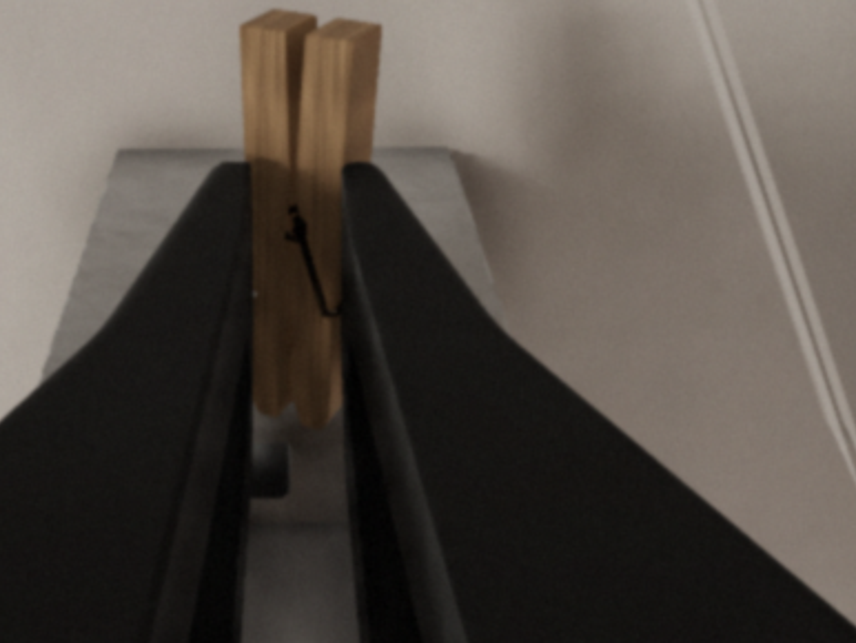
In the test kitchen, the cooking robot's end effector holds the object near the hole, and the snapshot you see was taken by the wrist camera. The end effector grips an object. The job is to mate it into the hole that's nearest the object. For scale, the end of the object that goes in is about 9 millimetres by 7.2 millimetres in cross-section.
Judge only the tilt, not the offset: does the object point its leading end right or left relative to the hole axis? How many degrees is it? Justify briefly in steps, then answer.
Leading end at (303, 404)
30 mm back along its center line: (310, 96)
If it were straight, that would be at (303, 96)
The difference has a component of 6.8 px right
At about 11.43 px/mm, that's 6.8 / 11.43 = 0.6 mm
Its tail end leans asin(0.6 / 30) = 1° that way, so its leading end points left
Answer: 1° left
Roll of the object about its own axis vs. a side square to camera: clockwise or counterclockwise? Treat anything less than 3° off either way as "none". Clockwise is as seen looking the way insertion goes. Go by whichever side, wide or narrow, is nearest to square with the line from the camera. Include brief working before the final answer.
Across its leading end, its midline runs from (265, 393) to (343, 416)
Square to the camera, that would run from (260, 403) to (347, 405)
So it's rolled about 25° clockwise
Answer: Clockwise
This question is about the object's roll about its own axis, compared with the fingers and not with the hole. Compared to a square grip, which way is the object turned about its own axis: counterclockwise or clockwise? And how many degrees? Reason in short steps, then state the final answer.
Across its leading end, its midline runs from (265, 393) to (343, 416)
Square in the fingers, that would run from (260, 404) to (347, 405)
So it's rolled about 27° clockwise
Answer: 27° clockwise
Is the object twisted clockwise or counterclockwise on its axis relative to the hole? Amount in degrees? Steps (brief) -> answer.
Across its leading end, its midline runs from (265, 393) to (343, 416)
Matched to the hole, that would run from (260, 404) to (347, 405)
So it's rolled about 27° clockwise
Answer: 27° clockwise
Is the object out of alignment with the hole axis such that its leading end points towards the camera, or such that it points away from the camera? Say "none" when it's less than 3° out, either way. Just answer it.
none
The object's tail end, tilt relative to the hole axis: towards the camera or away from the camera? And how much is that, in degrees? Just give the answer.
0°
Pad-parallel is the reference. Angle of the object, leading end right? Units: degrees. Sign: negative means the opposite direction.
-1
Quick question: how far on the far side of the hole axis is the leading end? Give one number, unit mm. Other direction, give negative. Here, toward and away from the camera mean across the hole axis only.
6.0
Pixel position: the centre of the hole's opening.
(235, 470)
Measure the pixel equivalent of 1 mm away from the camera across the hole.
7.0
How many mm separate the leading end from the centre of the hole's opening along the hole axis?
2.5 mm
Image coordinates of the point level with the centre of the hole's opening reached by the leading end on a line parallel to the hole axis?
(303, 428)
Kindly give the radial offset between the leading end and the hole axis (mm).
8.7
